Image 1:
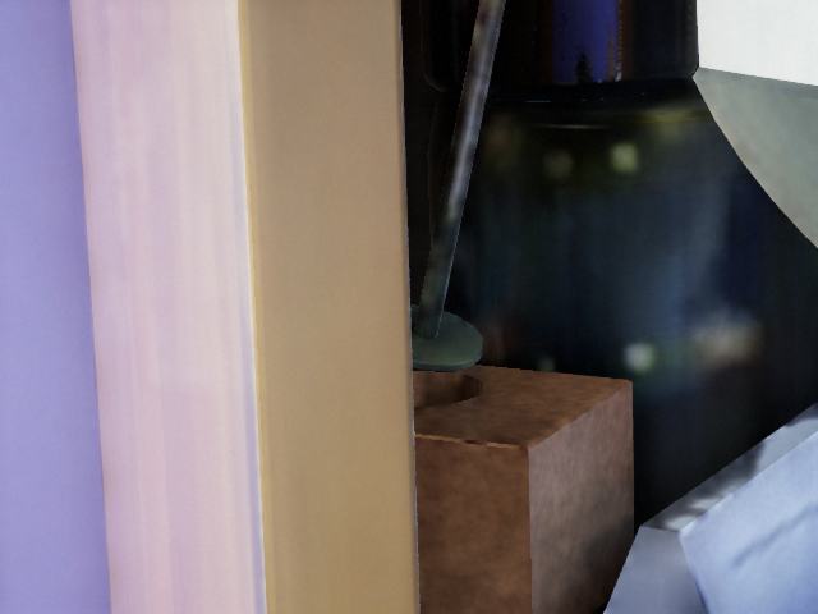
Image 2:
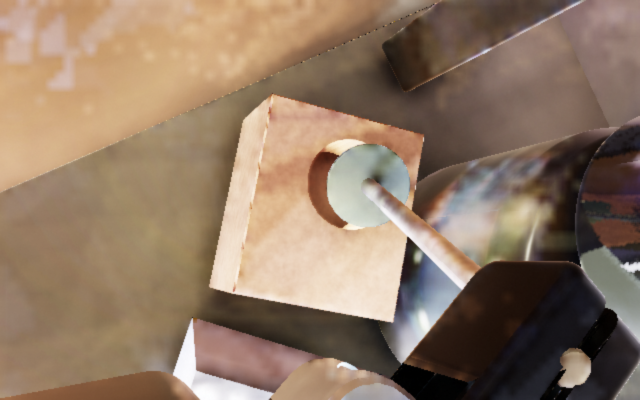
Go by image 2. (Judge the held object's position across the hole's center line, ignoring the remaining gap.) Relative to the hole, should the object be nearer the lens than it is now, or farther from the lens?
Nearer
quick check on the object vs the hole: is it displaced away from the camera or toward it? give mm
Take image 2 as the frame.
away from the camera, 1 mm
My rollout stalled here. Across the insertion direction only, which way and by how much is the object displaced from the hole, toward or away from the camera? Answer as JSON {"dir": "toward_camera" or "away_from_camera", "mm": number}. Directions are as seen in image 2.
{"dir": "away_from_camera", "mm": 1}
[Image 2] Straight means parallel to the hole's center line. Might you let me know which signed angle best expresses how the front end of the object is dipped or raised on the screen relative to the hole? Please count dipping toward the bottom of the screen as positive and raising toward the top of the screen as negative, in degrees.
-12.2°
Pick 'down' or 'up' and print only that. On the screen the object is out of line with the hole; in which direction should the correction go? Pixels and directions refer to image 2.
up
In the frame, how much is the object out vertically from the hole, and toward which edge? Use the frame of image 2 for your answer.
2 mm, toward the bottom edge
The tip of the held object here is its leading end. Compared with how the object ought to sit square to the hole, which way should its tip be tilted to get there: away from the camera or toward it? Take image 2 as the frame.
Toward it
